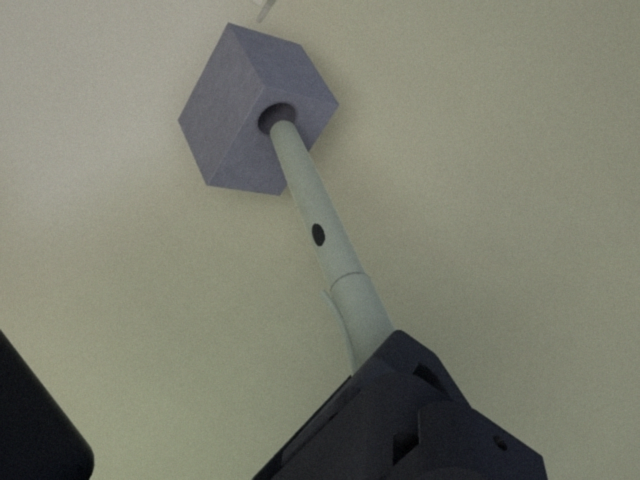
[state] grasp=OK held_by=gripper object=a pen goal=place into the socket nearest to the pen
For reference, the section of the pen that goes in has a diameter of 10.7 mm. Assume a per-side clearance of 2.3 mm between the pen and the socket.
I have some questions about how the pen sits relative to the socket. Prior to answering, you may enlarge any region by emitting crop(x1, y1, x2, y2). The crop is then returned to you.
crop(230, 90, 350, 210)
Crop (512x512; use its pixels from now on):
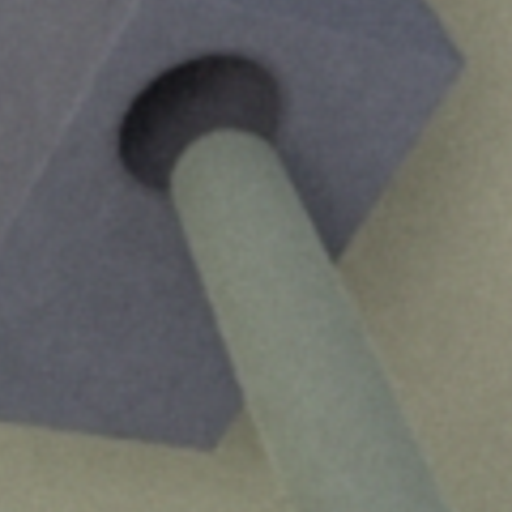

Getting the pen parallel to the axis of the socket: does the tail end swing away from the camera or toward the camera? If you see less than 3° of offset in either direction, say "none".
Away

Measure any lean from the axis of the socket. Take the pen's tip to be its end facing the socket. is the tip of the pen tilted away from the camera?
yes

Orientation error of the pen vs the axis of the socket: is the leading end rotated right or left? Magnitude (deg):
Right, 4°

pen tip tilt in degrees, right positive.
4

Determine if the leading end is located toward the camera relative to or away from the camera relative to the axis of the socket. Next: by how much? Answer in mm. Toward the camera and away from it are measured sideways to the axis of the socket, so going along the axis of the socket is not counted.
Away, 2.7 mm

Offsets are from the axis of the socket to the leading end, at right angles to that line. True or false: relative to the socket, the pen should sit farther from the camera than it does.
False
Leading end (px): (219, 165)
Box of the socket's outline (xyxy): [118, 54, 280, 192]
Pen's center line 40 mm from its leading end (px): (340, 447)
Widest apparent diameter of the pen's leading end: 106 px
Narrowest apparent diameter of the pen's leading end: 85 px
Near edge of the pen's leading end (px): (199, 127)
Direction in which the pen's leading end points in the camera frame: [-0.28, -0.67, 0.69]
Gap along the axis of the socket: 2.9 mm
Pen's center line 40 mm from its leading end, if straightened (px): (394, 478)
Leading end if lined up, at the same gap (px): (211, 145)
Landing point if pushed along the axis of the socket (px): (207, 144)
